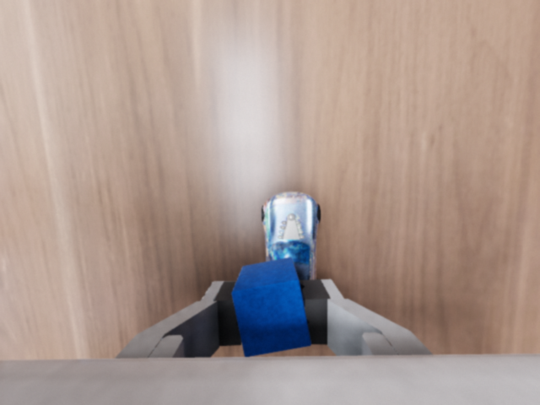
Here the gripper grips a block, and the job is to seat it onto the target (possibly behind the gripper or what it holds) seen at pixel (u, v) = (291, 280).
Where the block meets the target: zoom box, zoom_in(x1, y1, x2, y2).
zoom_in(210, 230, 320, 340)
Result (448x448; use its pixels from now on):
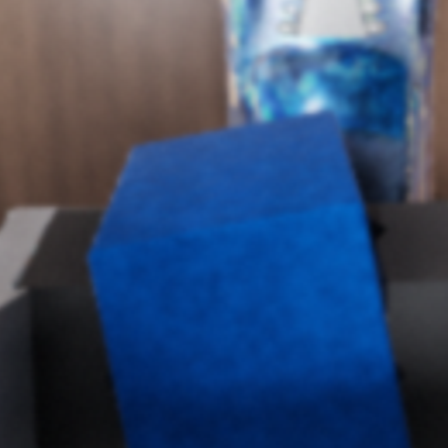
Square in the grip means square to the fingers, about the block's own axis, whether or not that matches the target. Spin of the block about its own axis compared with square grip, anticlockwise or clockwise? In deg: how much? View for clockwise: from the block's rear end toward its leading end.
10° anticlockwise
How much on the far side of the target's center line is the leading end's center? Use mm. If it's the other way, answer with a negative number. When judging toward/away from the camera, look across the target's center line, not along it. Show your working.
Leading end at (251, 225), target at (334, 205)
Gap along the axis ≈ 7.9 mm
Pushed straight on, it lands at (255, 191)
Its miss has a component of 11.4 px nearer to the camera
Scale that way ≈ 7.18 px/mm
Offset = 11.4 / 7.18 = 1.6 mm
=> -1.6
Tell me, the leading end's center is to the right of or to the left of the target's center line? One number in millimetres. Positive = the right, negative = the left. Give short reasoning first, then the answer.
Leading end at (251, 225), target at (334, 205)
Gap along the axis ≈ 7.9 mm
Pushed straight on, it lands at (255, 191)
Its miss has a component of 79.1 px to the left
Scale that way ≈ 7.59 px/mm
Offset = 79.1 / 7.59 = 10.4 mm
=> -10.4
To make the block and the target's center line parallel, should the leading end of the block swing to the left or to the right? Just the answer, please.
Right
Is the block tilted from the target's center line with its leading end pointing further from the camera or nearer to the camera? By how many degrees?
4° further
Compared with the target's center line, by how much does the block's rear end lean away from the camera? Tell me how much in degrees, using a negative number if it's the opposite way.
-4
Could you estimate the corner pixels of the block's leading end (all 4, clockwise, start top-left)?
(131, 144), (333, 106), (371, 304), (171, 341)
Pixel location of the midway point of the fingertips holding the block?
(254, 257)
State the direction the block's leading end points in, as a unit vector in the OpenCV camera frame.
[0.01, -0.04, 1.00]
